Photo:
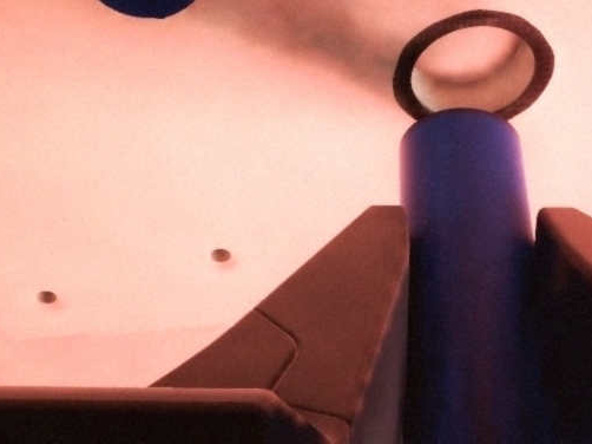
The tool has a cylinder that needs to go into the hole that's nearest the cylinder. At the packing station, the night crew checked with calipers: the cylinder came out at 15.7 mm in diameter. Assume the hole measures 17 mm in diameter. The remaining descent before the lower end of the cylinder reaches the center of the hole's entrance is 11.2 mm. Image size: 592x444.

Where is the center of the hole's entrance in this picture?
(473, 75)

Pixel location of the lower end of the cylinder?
(459, 147)

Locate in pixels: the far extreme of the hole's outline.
(482, 119)

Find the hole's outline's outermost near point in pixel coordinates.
(463, 28)

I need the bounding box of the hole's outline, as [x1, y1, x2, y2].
[410, 26, 536, 120]

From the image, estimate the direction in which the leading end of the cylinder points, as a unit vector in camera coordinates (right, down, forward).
[0.02, -0.71, 0.71]

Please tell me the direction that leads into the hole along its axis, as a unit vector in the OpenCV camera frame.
[-0.08, -0.68, 0.73]

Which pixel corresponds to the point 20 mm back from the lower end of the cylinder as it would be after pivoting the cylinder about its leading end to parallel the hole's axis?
(486, 273)

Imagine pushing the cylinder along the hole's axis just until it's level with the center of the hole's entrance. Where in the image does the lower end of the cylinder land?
(447, 89)

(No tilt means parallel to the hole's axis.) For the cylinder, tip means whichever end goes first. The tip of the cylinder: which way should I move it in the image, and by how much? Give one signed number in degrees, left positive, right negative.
6°

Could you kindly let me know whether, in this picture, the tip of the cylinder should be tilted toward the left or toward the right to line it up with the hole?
The tip should be tilted toward the left.

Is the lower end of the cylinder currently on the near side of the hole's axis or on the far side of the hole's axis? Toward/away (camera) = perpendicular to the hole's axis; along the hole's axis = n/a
far side
